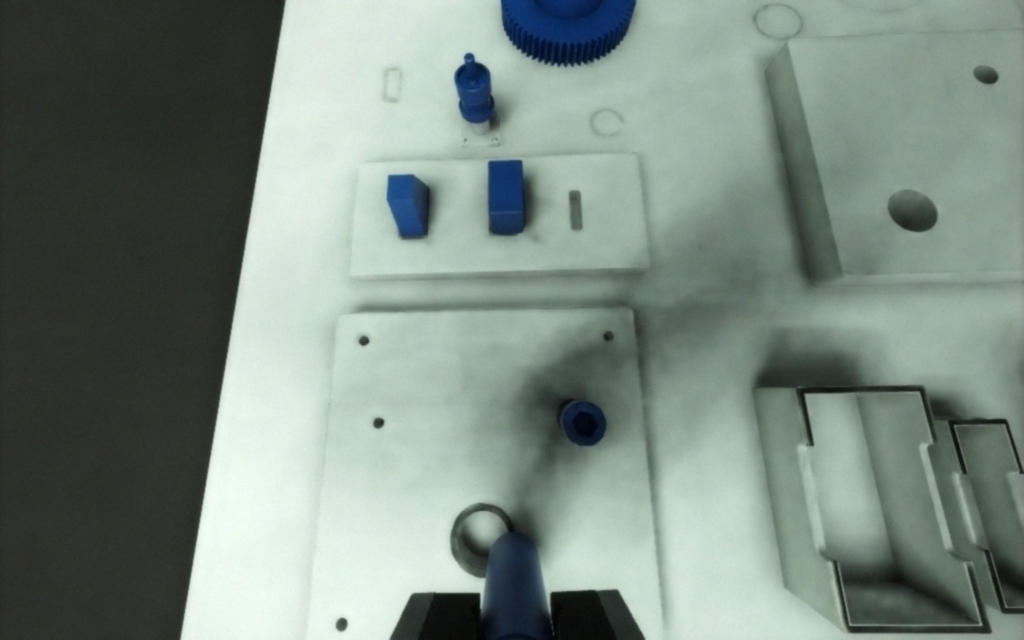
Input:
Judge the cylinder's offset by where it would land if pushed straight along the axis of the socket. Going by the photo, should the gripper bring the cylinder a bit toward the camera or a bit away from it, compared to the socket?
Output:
A bit toward the camera, 3.4 mm.
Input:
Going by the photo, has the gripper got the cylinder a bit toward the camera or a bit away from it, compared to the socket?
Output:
A bit away from the camera, 3.4 mm.
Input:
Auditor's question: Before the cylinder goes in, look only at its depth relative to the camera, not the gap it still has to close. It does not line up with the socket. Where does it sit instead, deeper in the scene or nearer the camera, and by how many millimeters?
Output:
Deeper in the scene, 3.4 mm
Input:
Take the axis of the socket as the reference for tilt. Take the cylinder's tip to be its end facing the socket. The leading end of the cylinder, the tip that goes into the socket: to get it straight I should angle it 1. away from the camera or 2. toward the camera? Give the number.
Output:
2
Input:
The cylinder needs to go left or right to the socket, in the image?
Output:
Left
